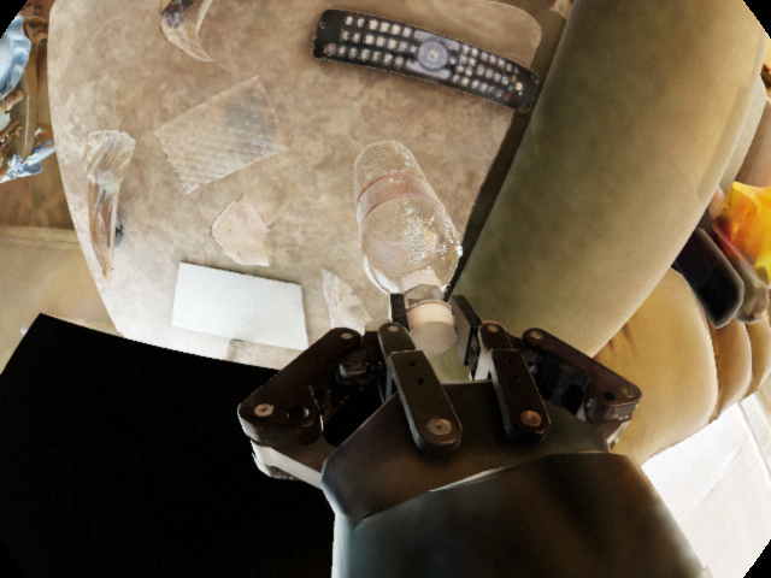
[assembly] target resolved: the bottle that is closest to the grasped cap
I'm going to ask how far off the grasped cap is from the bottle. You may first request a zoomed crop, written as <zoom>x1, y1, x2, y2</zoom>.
<zoom>360, 260, 490, 390</zoom>
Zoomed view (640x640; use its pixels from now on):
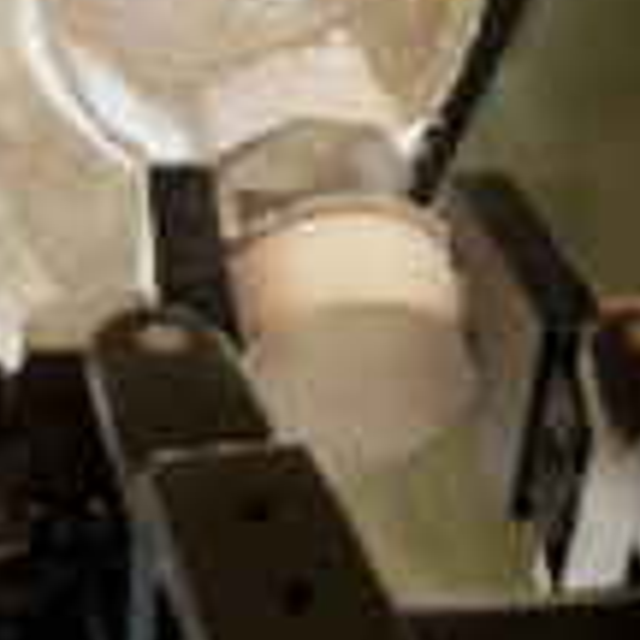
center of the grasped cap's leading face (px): [328, 299]
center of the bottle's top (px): [305, 198]
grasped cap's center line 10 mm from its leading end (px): [346, 366]
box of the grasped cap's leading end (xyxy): [188, 194, 463, 393]
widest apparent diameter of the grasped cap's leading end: 280 px
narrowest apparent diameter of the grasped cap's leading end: 193 px
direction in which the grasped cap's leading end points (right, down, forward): [-0.09, -0.62, 0.78]
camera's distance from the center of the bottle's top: 17.2 cm
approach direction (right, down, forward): [-0.10, -0.68, 0.73]
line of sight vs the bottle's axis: 47°
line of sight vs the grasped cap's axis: 46°
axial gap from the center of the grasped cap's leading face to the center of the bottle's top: 10.6 mm
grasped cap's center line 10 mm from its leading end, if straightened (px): [346, 371]
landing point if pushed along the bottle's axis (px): [310, 229]
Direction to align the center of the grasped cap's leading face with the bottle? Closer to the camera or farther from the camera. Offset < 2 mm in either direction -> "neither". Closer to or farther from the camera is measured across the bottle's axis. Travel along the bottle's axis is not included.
closer
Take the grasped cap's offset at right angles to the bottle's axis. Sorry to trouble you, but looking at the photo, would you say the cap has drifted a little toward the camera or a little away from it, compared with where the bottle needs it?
away
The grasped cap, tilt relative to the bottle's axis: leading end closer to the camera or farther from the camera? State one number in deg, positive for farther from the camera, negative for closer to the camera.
5
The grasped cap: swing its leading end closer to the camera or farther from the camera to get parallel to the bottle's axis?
closer
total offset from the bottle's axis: 5.1 mm
